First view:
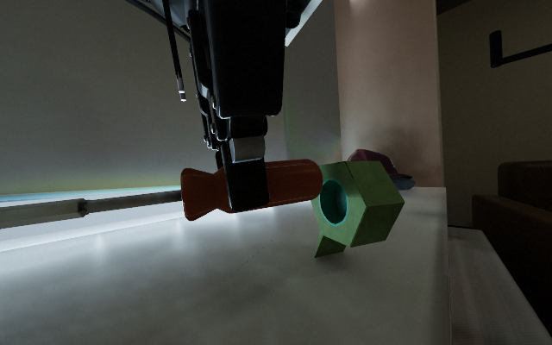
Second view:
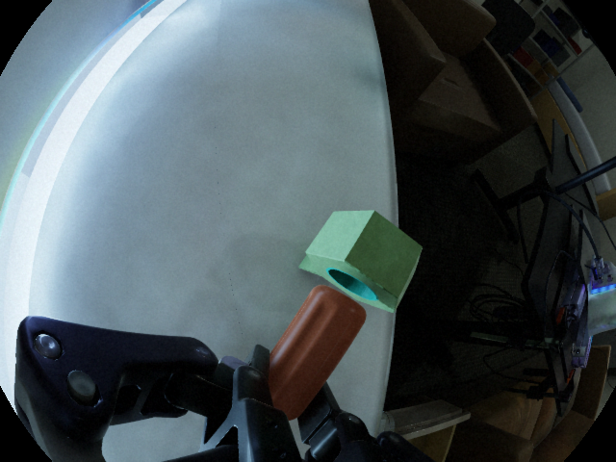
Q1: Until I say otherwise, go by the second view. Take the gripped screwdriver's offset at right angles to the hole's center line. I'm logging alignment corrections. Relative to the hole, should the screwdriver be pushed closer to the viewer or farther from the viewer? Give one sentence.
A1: It should be pushed farther from the viewer.
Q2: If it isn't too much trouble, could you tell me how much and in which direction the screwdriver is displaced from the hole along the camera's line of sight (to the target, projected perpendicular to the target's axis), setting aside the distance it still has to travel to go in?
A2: 18.3 mm toward the camera
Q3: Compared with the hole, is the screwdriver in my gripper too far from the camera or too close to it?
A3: It's too close to the camera.
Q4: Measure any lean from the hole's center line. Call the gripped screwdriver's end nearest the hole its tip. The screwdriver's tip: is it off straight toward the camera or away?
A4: Toward, by 4°.
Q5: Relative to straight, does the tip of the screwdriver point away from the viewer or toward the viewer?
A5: toward
